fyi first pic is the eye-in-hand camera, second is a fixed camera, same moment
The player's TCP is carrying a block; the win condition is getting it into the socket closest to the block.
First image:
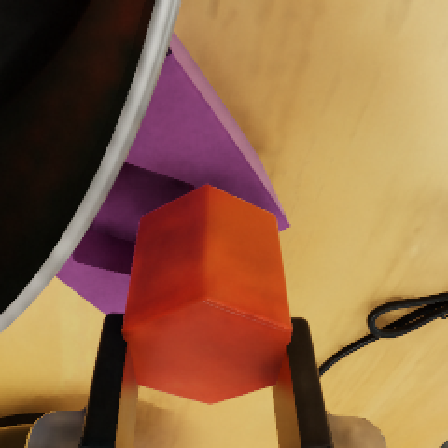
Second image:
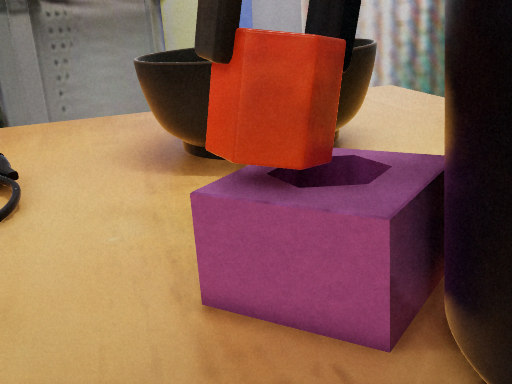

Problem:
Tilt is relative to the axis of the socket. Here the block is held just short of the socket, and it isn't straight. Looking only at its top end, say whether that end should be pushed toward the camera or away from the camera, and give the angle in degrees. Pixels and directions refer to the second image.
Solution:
Toward the camera, 5°
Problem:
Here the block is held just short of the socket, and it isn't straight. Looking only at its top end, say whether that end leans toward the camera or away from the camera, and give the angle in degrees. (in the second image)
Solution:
Away from the camera, 5°
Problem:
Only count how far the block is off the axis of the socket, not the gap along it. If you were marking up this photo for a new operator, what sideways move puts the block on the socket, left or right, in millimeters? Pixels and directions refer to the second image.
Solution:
Right, 20 mm
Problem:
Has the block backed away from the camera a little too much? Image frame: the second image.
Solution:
No
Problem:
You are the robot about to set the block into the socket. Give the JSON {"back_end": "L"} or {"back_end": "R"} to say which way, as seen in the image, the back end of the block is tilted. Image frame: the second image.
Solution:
{"back_end": "R"}
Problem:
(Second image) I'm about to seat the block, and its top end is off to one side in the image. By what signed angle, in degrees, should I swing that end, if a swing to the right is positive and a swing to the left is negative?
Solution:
-9°
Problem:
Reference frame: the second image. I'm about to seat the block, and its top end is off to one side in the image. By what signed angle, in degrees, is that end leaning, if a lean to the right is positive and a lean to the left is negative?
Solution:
9°
